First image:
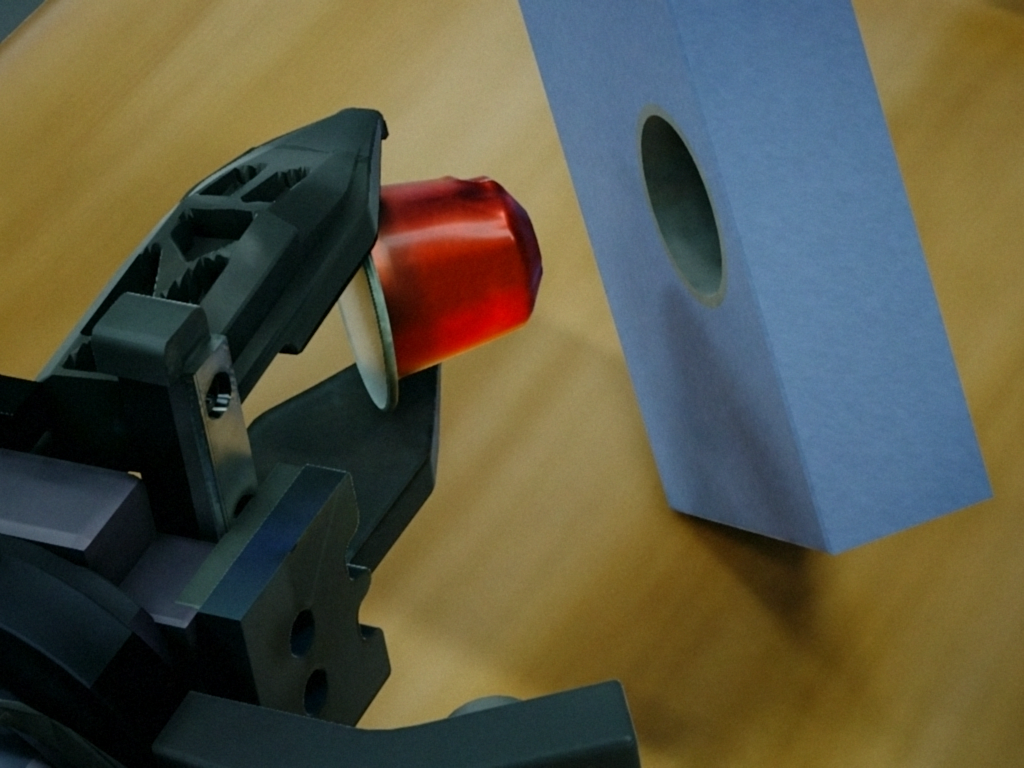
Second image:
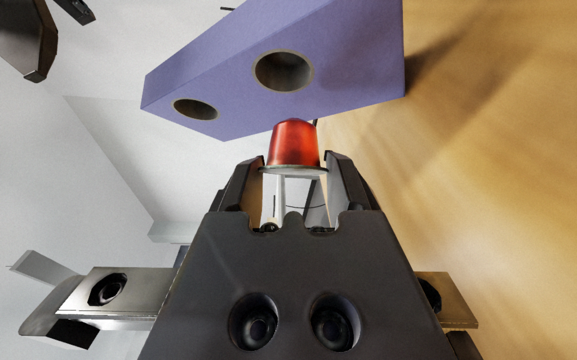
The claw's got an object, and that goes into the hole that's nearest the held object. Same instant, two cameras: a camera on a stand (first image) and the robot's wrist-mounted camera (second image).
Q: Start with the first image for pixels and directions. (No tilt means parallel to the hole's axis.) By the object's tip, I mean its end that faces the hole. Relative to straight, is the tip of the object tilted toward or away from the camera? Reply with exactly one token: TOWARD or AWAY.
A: TOWARD
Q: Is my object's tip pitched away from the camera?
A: No.
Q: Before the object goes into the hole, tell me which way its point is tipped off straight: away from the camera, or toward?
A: Toward
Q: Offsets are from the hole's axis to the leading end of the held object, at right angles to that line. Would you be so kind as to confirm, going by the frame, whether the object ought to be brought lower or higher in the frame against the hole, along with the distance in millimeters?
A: Lower, 1.7 mm
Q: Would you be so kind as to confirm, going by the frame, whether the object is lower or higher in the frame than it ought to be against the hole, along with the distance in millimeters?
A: Higher, 1.7 mm
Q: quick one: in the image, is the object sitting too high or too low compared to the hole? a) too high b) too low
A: a
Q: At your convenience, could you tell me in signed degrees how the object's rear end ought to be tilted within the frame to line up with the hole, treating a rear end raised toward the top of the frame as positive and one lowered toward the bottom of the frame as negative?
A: -4°
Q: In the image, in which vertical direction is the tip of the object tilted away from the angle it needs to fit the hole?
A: Down
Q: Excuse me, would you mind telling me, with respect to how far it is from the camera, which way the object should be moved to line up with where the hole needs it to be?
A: Nearer the camera
